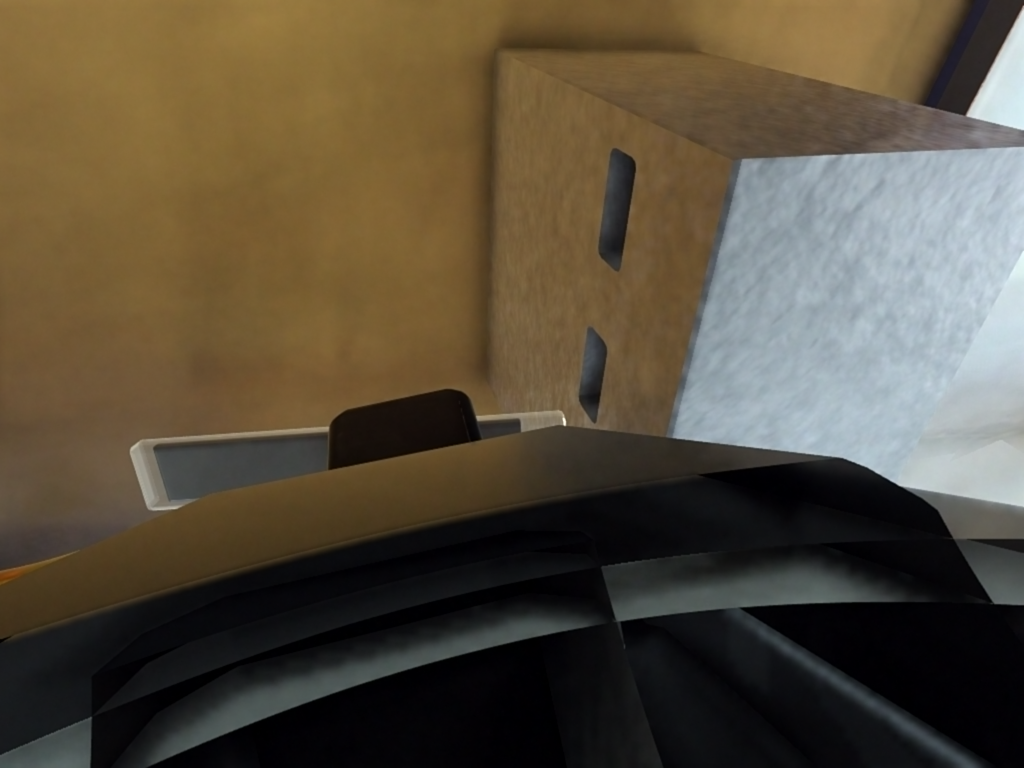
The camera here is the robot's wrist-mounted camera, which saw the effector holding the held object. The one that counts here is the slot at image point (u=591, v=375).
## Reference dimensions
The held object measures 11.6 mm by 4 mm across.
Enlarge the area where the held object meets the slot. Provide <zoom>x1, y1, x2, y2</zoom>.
<zoom>390, 280, 750, 640</zoom>
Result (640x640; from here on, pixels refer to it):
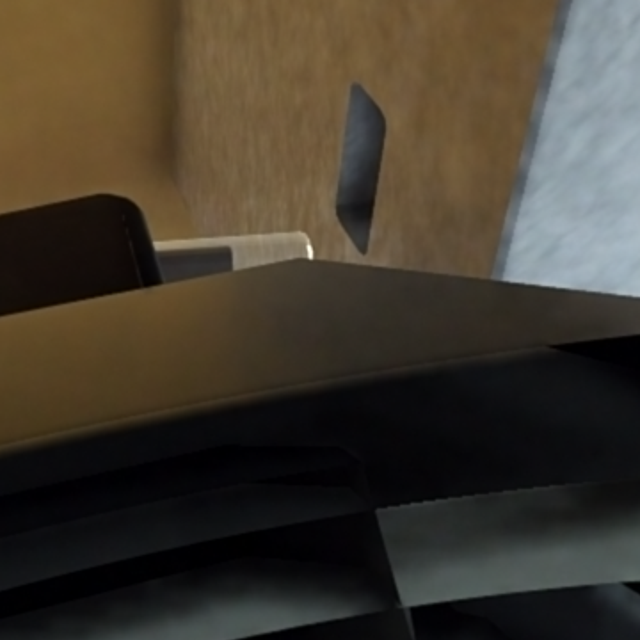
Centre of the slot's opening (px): (359, 169)
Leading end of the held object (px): (312, 295)
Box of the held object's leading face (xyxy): [307, 228, 317, 362]
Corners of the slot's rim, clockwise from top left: (352, 75), (388, 118), (365, 261), (334, 214)
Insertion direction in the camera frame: [0.95, -0.14, 0.27]
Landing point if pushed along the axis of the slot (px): (352, 288)
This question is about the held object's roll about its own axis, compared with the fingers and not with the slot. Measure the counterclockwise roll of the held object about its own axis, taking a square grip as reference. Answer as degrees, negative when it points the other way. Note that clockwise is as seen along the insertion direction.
13.7
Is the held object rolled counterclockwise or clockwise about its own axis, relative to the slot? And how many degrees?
Counterclockwise, 15.7°
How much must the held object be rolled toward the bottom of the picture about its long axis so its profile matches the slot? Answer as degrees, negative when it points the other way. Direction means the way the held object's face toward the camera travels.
15.7
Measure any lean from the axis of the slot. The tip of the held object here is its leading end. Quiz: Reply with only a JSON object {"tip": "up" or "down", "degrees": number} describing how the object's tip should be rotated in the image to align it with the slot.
{"tip": "up", "degrees": 5.1}
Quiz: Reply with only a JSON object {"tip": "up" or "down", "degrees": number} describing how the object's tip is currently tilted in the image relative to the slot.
{"tip": "down", "degrees": 5.1}
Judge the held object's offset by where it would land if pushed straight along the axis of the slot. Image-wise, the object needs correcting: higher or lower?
Higher
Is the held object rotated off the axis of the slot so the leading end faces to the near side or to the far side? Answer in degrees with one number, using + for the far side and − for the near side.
-16.0
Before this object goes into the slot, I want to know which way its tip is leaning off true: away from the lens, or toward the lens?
Toward the lens
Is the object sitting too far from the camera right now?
Yes
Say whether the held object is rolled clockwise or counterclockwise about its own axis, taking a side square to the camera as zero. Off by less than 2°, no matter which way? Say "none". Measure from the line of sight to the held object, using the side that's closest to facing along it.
Clockwise
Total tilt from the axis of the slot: 16.8°
